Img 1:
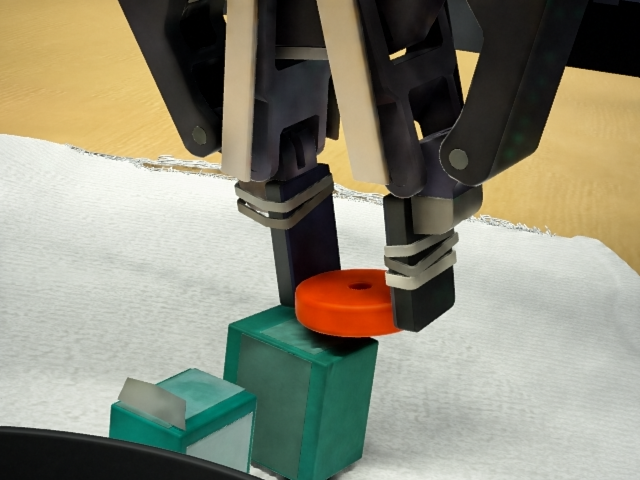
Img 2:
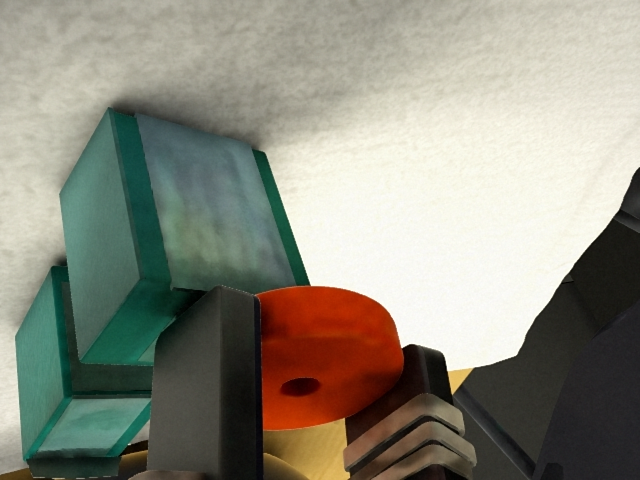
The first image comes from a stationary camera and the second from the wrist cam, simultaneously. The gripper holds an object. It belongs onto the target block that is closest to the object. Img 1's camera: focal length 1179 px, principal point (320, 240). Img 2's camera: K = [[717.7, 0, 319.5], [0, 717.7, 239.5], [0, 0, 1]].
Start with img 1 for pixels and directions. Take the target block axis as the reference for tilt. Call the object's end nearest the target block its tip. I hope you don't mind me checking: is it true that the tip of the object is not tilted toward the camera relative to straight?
No

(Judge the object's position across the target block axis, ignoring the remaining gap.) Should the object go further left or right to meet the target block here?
left

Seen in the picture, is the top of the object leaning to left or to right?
left

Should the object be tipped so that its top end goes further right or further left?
right
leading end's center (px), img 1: (360, 317)
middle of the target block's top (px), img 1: (304, 328)
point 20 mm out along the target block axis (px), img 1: (312, 262)
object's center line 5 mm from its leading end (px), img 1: (360, 300)
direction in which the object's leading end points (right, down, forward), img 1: [0.03, 0.96, 0.26]
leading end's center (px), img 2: (293, 340)
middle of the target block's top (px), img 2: (202, 335)
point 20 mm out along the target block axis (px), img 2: (227, 441)
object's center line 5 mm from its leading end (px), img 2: (297, 365)
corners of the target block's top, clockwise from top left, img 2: (144, 283), (320, 303), (246, 374), (79, 368)
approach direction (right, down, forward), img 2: [-0.29, -0.79, 0.54]
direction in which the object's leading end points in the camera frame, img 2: [-0.15, -0.78, 0.61]
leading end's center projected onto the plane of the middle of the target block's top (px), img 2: (285, 314)
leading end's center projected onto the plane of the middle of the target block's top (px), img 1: (358, 335)

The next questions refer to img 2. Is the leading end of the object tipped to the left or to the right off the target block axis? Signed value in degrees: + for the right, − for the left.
8

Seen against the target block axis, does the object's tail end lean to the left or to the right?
left

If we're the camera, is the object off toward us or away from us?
away from us

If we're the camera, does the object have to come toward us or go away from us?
toward us
